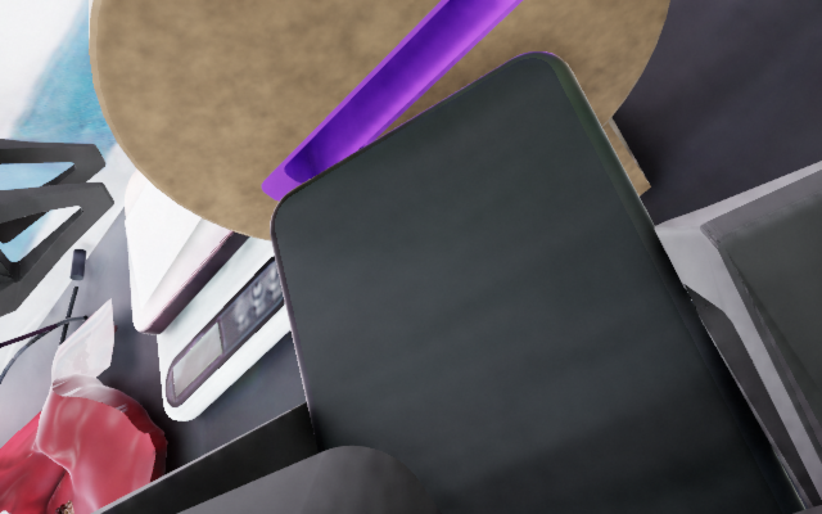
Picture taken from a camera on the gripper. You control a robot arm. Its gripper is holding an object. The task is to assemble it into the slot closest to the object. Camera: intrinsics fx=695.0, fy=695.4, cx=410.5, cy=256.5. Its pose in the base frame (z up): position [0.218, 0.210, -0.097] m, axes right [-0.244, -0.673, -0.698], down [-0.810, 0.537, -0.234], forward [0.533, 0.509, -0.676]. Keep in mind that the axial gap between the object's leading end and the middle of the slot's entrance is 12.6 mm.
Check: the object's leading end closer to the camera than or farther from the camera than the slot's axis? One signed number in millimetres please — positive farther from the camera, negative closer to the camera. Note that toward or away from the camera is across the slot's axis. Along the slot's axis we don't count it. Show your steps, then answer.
Leading end at (402, 133), slot at (401, 80)
Gap along the axis ≈ 12.6 mm
Pushed straight in, it lands at (389, 94)
Its miss has a component of 9.6 px farther from the camera
Scale that way ≈ 3.17 px/mm
Offset = 9.6 / 3.17 = 3.0 mm
Answer: 3.0
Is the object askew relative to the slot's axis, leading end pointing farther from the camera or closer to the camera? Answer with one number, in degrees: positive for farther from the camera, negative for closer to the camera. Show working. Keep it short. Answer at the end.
If it were straight, the object would be seen about 48° from end-on
It's seen about 53° from end-on
Its rear end leans 53 - 48 = 5° farther from the camera, so its leading end points closer to the camera
Answer: -5
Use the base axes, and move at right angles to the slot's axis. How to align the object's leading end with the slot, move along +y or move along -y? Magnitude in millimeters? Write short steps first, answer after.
Move right ≈ 3.5 mm, along [0.00, -0.84, -0.55]
Move farther from the camera ≈ -3.0 mm, along [0.00, 0.55, -0.84]
y: 3.5 × -0.84 + -3.0 × 0.55 = -4.6 mm
Answer: 4.6 mm -y
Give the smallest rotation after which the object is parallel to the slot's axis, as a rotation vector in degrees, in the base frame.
[0, 5, 2]
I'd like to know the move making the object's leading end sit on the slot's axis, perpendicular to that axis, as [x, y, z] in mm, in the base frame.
[0.0, -4.6, 0.6]
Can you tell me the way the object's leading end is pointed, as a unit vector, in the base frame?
[1.00, -0.03, 0.08]
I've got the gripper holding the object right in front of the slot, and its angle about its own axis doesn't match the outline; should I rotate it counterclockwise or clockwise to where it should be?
Rotate it 15° counterclockwise.
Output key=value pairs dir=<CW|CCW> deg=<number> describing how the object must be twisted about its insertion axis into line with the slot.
dir=CCW deg=15
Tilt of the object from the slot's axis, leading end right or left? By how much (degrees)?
1° left
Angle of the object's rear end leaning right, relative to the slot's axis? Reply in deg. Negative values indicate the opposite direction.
1
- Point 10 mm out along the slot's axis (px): (411, 110)
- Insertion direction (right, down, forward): [-0.24, -0.81, 0.53]
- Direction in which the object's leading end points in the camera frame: [-0.28, -0.84, 0.46]
